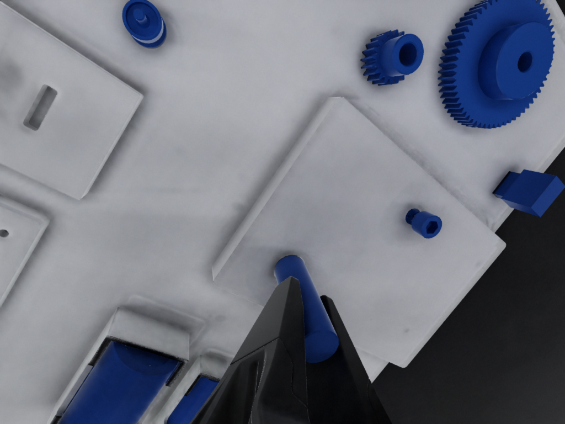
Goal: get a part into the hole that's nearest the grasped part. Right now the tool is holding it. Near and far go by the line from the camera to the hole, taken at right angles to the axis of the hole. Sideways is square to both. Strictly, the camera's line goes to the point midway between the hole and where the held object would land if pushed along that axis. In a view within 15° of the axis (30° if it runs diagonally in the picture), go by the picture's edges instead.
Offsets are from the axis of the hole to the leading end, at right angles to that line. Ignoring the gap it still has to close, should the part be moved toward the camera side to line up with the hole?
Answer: No
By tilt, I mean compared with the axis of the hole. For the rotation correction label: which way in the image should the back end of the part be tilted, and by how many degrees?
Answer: Right, 6°
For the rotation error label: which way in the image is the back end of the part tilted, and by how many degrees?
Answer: Left, 6°
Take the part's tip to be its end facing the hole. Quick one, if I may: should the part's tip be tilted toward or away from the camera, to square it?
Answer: Away
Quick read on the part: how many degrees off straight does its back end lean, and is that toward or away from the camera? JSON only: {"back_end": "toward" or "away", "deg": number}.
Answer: {"back_end": "away", "deg": 2}
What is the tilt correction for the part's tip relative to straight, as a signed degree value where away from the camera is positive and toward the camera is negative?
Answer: +2°
